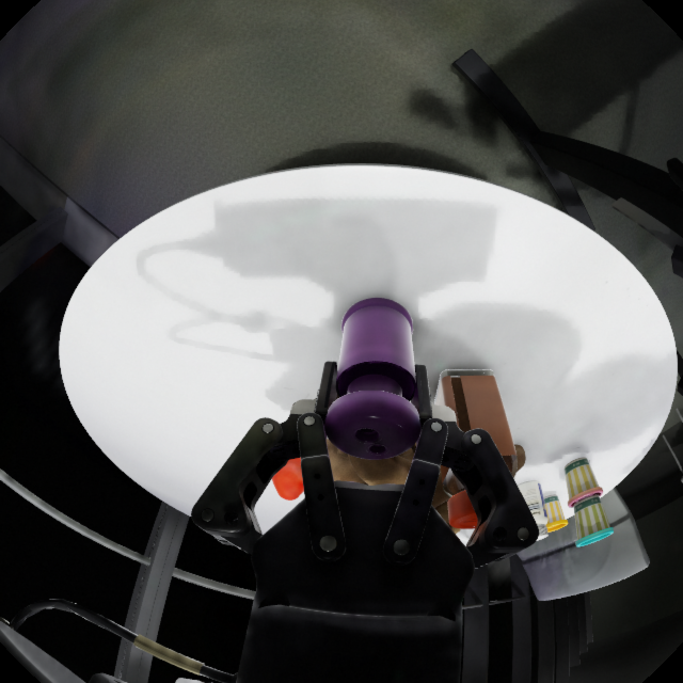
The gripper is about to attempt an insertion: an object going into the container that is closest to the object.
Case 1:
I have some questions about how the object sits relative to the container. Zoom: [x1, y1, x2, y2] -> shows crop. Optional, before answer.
[310, 310, 470, 470]
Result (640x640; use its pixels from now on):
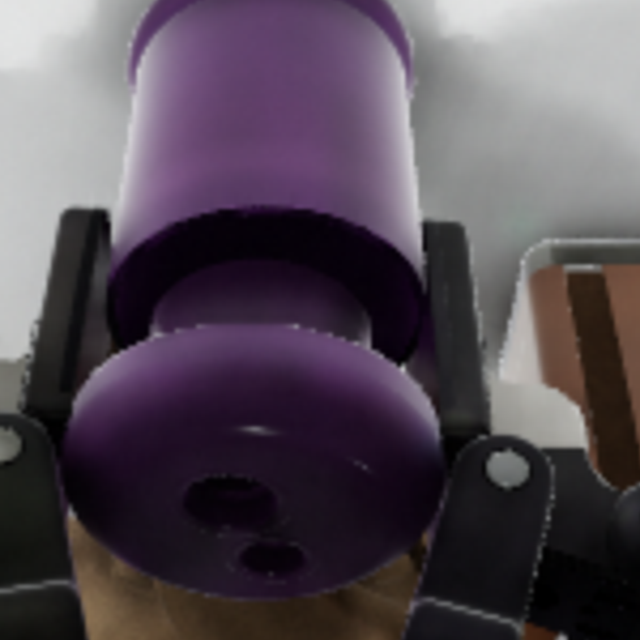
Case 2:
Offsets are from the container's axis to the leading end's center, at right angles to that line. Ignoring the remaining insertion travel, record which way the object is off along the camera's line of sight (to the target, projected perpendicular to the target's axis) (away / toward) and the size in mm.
Away, 2 mm
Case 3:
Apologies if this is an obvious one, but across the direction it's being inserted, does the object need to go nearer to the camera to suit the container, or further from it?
nearer
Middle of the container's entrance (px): (265, 320)
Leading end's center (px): (261, 336)
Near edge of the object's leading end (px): (263, 259)
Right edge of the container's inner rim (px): (416, 323)
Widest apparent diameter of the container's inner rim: 299 px
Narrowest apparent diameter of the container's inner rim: 193 px
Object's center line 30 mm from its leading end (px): (248, 528)
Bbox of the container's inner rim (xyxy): [117, 214, 416, 409]
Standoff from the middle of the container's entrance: 1 mm
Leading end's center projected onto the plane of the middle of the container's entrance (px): (261, 329)
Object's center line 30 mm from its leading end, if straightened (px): (253, 532)
